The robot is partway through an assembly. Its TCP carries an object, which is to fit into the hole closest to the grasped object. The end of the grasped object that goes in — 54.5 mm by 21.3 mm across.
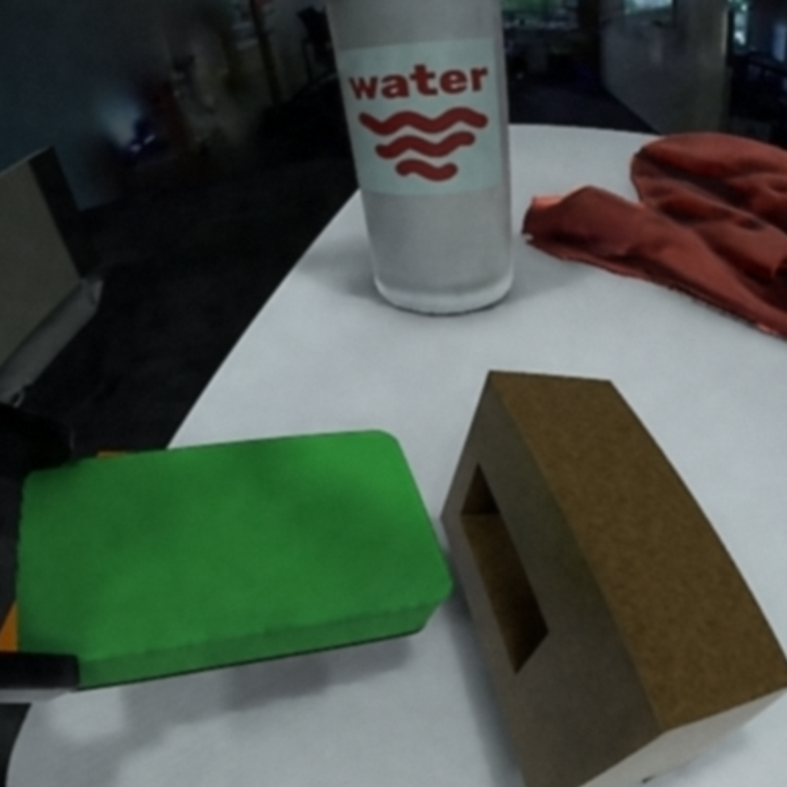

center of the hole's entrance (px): (497, 563)
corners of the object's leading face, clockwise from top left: (397, 434), (457, 588), (431, 622), (381, 479)
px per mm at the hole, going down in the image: 3.8
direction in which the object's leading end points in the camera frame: [0.93, -0.13, 0.33]
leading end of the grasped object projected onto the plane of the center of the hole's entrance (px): (475, 523)
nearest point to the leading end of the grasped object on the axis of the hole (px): (431, 568)
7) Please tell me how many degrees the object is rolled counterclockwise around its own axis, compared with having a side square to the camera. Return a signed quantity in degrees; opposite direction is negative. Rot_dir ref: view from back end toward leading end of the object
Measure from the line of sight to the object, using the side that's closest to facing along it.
30
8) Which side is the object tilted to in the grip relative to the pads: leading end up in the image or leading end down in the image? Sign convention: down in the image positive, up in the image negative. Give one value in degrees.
0
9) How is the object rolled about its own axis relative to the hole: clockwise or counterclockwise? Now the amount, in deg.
clockwise, 8 deg
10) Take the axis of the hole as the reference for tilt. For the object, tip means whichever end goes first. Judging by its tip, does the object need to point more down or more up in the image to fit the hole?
down
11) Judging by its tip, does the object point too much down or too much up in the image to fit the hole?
up
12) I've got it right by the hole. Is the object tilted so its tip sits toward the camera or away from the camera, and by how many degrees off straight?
Tip away from the camera, 6°
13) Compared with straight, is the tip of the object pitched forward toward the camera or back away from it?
The tip is pitched back away from the camera.
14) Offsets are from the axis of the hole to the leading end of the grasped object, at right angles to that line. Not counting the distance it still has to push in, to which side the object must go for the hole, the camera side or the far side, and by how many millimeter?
To the camera side, 12.7 mm.
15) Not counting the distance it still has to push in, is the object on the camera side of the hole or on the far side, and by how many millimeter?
On the far side, 12.7 mm.
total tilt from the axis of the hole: 7 deg
